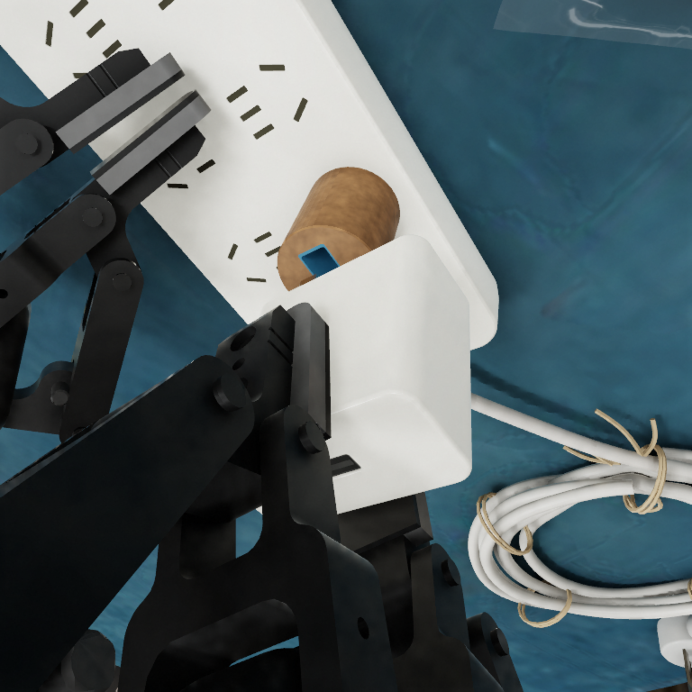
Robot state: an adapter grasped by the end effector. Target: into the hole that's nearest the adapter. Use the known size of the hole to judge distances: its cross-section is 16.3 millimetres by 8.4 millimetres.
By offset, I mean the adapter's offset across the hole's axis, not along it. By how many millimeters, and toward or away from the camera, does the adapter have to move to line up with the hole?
4.0 mm toward the camera.

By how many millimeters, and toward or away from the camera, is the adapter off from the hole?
4.0 mm away from the camera.

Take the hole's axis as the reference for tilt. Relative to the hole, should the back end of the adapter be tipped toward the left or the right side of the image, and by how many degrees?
Toward the left side, 4 degrees

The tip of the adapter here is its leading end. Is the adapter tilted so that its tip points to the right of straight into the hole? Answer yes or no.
no

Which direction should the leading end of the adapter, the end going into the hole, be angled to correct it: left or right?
right
